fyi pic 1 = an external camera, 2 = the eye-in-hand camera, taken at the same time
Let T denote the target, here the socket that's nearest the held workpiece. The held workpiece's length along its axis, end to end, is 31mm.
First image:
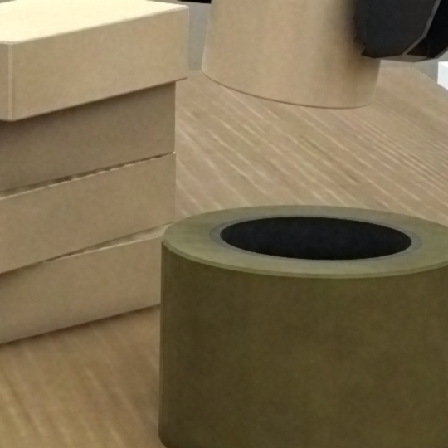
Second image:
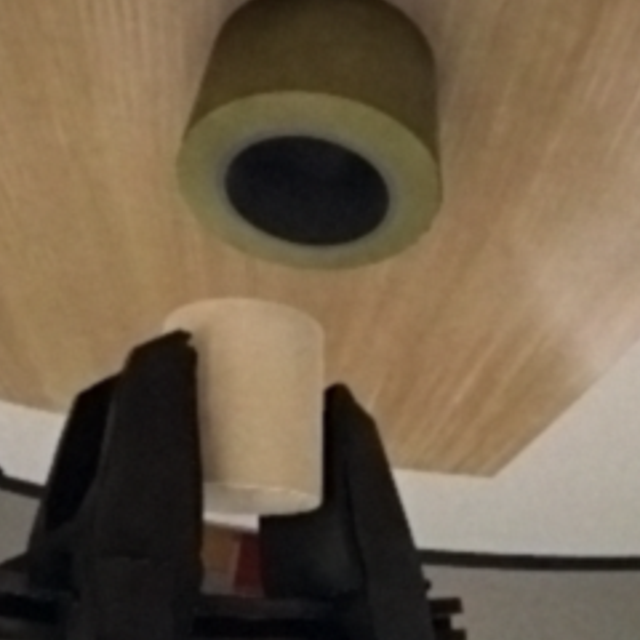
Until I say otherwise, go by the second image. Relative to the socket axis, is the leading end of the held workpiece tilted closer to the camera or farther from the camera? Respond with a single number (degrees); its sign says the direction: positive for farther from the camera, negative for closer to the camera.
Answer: -4
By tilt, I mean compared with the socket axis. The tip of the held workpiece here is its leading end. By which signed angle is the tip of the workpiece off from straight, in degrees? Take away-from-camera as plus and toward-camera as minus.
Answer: -4°
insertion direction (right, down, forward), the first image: [-0.04, 0.96, 0.28]
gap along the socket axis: 27.5 mm
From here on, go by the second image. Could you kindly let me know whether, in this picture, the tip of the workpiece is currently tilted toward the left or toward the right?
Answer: The tip is tilted toward the left.
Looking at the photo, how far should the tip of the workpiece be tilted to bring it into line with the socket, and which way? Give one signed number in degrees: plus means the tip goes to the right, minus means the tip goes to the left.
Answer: 7°
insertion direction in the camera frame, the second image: [0.17, -0.78, 0.61]
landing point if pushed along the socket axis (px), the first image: (283, 248)
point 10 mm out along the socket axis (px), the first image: (317, 179)
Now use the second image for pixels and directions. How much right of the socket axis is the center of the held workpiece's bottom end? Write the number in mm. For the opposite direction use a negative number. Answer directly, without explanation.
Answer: -7.1
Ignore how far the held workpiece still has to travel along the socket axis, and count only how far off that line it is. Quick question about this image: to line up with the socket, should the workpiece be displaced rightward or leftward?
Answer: It should be displaced rightward.
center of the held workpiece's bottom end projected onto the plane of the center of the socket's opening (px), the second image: (267, 212)
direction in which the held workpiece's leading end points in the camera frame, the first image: [-0.17, 0.93, 0.31]
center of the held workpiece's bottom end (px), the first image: (287, 85)
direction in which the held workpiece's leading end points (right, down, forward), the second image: [0.05, -0.83, 0.55]
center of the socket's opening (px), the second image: (306, 195)
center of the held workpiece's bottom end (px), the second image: (244, 331)
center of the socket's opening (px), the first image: (315, 237)
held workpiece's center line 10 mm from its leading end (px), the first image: (297, 25)
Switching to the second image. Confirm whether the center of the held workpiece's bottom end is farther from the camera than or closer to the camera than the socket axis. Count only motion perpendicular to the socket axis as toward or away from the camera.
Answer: farther
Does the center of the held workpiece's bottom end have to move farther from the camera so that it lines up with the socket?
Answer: no
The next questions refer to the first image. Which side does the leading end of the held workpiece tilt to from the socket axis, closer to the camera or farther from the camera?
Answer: farther
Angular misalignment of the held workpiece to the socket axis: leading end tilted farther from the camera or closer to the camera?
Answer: farther
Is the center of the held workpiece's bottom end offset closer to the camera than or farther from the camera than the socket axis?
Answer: closer
